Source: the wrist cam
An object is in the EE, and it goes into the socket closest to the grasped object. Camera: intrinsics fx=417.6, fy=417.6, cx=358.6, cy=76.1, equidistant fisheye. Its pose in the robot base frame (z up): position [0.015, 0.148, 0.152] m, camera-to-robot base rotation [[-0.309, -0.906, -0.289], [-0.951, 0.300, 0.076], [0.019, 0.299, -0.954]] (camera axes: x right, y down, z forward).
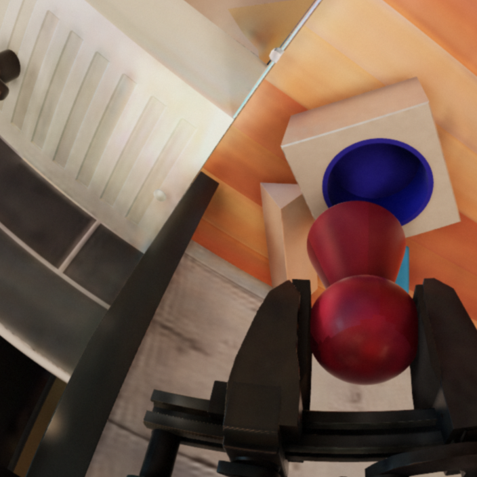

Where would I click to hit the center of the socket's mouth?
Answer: (378, 188)
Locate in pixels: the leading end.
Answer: (356, 244)
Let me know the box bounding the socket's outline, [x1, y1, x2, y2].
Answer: [327, 143, 428, 227]
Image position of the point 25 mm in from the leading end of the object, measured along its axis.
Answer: (358, 276)
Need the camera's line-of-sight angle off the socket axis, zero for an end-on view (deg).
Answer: 33
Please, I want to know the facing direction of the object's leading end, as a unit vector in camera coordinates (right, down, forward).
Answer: [-0.04, -0.05, 1.00]
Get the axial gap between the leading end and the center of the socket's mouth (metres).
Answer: 0.0160
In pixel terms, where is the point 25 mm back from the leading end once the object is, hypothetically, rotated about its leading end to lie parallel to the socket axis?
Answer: (357, 289)
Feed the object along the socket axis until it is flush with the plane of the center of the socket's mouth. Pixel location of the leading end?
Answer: (355, 220)
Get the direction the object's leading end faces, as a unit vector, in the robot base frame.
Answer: [-0.23, 0.10, -0.97]
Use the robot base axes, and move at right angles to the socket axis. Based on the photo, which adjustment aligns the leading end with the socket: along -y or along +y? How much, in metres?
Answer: 0.0139 m -y
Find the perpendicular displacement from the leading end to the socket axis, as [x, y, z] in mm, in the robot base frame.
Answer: [13.1, -13.9, 0.0]
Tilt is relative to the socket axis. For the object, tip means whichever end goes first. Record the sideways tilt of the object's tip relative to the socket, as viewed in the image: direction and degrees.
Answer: Left, 2°
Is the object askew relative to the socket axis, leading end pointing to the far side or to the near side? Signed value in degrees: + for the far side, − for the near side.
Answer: 14
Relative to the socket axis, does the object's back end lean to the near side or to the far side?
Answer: near side
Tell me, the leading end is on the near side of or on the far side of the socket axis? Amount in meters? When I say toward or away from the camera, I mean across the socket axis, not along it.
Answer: 0.0162 m to the far side
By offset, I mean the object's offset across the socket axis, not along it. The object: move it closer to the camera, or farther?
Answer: Closer
